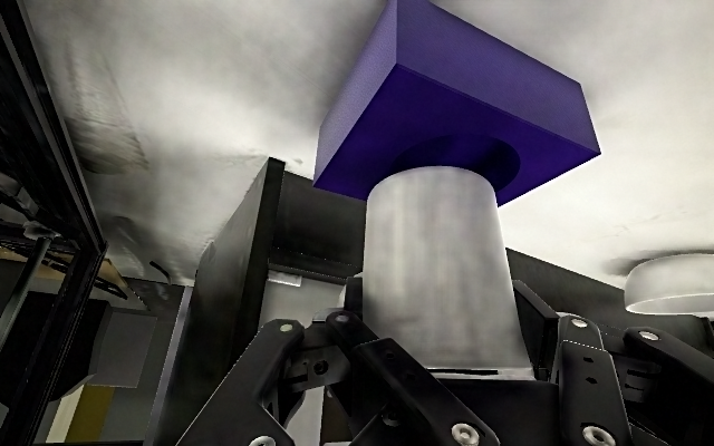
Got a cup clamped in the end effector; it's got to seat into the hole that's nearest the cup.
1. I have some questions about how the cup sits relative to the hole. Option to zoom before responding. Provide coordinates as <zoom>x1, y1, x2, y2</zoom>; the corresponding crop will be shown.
<zoom>210, 30, 610, 430</zoom>
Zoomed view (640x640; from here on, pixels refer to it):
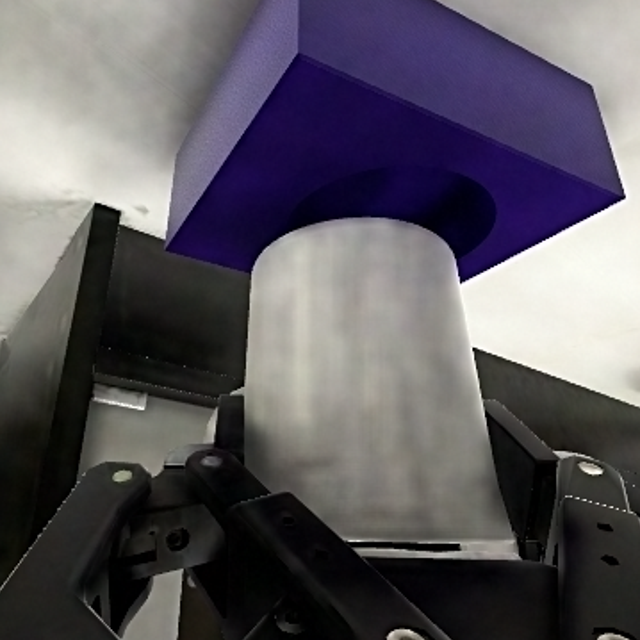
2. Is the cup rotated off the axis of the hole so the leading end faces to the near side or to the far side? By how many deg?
Near side, 2°
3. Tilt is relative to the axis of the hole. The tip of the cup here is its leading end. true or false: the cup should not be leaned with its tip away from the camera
false
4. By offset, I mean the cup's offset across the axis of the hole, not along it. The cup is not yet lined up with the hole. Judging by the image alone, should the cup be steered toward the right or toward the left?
Toward the right
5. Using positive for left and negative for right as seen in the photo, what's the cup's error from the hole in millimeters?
+12.2 mm
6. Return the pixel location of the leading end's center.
(349, 263)
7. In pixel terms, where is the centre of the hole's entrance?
(385, 232)
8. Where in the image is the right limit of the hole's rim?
(495, 222)
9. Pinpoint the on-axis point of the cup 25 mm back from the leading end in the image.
(353, 336)
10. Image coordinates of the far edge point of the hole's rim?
(385, 278)
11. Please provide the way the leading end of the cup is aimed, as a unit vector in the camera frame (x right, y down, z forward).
[0.03, -0.92, 0.38]
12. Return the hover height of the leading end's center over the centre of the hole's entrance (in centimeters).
1.08 cm
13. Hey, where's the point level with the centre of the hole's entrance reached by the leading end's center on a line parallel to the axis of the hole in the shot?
(347, 235)
